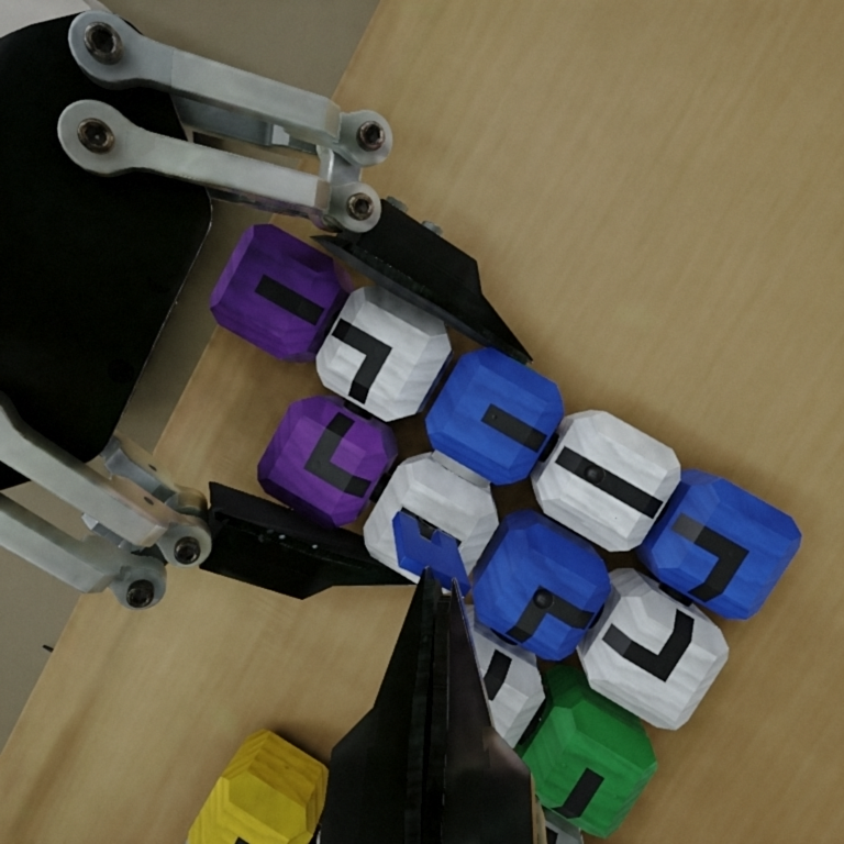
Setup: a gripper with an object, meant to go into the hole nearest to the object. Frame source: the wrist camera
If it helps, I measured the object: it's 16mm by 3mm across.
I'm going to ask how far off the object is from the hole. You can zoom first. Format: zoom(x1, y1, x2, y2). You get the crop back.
zoom(350, 460, 490, 600)
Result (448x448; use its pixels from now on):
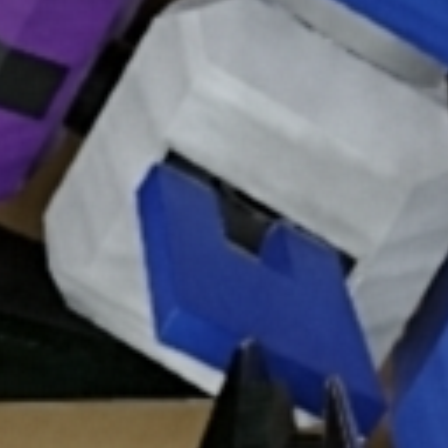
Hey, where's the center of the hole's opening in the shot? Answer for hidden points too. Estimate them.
(250, 225)
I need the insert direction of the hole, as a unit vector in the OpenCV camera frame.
[0.10, -0.04, 0.99]
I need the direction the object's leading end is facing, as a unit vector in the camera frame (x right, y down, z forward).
[-0.12, -0.31, 0.94]
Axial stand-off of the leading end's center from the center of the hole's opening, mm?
Hard to tell from nearly end-on: roughly 1 to 16 mm. A side view would help.
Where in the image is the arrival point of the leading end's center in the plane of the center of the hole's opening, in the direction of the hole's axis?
(238, 192)
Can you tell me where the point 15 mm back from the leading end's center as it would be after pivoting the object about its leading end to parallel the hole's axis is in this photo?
(210, 255)
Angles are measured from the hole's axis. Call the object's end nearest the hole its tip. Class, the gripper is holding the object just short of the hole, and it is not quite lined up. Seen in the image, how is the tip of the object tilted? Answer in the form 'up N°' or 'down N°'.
up 16°
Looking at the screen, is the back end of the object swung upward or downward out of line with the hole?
downward
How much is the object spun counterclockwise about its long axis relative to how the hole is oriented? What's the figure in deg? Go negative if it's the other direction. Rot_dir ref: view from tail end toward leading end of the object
-1
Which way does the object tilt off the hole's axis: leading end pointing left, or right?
Left
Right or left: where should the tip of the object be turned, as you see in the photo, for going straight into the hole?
right
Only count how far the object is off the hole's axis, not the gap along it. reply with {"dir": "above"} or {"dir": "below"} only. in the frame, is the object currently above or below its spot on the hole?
{"dir": "above"}
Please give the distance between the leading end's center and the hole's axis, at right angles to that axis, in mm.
2.7
